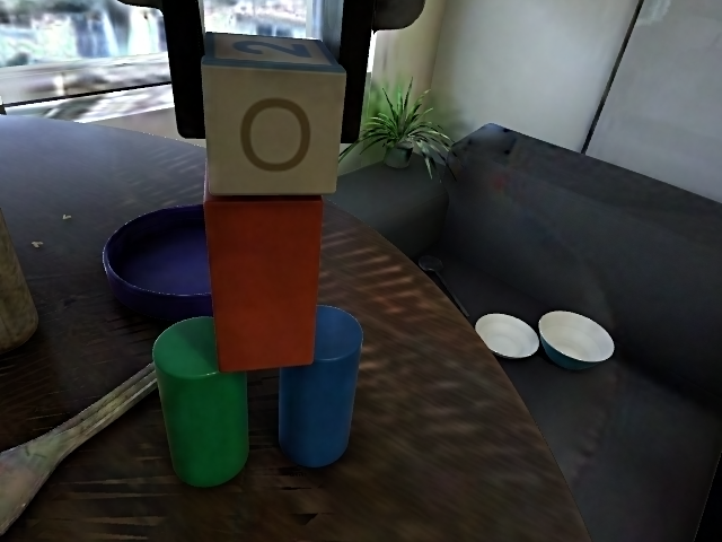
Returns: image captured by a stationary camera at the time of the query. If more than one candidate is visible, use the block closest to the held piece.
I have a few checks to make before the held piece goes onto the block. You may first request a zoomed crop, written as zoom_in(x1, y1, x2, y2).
zoom_in(140, 0, 390, 250)
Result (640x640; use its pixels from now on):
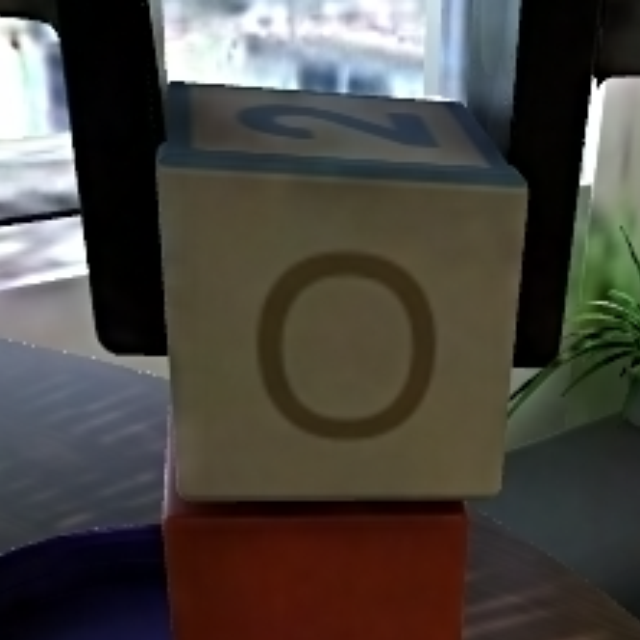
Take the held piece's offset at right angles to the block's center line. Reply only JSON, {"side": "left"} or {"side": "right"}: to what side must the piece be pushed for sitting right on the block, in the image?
{"side": "left"}
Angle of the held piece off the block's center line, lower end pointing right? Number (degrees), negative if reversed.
-1
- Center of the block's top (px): [311, 451]
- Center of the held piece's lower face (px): [330, 437]
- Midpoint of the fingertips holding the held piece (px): [331, 323]
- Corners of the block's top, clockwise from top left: [167, 394], [431, 396], [473, 515], [160, 520]
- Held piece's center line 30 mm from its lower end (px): [333, 130]
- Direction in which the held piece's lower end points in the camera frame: [-0.11, 0.81, 0.57]
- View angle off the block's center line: 65°
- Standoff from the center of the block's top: 2.0 mm
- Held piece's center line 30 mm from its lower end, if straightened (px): [329, 129]
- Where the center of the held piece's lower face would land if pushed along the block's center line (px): [330, 455]
